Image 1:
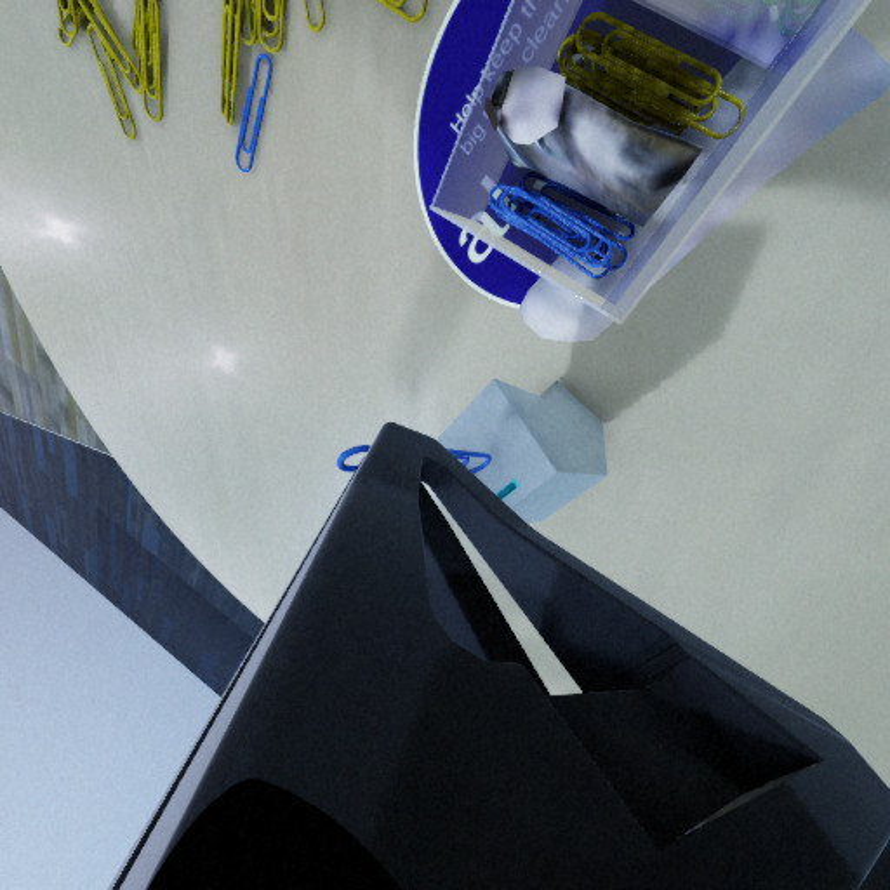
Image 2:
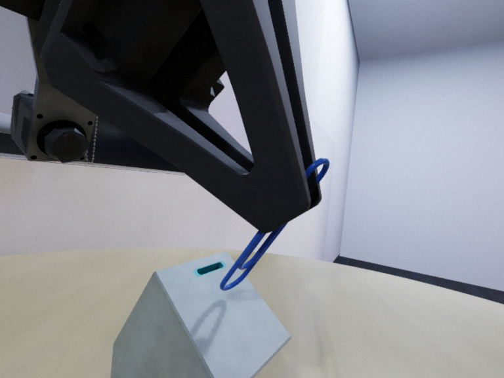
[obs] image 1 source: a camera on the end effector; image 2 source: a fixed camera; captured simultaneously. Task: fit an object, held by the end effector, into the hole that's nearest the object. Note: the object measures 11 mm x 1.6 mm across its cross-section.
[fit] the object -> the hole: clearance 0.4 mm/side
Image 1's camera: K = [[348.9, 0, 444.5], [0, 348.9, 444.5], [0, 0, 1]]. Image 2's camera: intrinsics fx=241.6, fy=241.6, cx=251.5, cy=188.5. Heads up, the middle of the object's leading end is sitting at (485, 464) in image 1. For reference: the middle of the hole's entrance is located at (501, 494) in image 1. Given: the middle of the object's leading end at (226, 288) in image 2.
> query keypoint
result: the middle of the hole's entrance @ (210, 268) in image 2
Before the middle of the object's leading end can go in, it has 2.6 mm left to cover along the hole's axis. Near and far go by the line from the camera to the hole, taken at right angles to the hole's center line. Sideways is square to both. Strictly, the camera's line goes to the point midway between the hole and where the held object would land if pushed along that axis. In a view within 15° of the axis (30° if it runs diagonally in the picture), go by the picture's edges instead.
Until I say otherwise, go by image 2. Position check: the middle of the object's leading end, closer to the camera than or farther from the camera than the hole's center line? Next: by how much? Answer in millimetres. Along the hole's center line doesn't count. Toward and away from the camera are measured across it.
6 mm closer
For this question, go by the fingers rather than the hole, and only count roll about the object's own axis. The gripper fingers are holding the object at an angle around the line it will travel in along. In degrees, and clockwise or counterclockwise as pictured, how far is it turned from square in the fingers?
12 degrees, clockwise
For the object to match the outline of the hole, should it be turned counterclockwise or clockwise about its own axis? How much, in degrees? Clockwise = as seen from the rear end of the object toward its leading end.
3° counterclockwise
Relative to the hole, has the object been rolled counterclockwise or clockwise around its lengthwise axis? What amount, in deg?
3° clockwise
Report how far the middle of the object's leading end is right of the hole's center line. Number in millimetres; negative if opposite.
8
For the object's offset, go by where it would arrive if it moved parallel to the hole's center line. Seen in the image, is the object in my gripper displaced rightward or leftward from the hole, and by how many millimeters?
Rightward, 8 mm
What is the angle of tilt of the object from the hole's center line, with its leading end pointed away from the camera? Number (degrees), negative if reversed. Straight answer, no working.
-1
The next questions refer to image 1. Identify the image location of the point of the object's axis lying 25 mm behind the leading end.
(428, 461)
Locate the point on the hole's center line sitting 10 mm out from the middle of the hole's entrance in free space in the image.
(481, 495)
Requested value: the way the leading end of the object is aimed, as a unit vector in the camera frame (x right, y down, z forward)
[0.68, 0.08, 0.73]
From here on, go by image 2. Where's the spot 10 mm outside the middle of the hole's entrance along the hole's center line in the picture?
(224, 248)
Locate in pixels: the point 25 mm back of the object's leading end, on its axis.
(269, 232)
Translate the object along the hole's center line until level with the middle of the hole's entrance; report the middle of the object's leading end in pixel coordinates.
(223, 293)
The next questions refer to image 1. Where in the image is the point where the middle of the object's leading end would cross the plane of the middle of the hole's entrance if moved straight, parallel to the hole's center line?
(490, 465)
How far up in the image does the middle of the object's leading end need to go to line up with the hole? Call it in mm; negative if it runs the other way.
-9
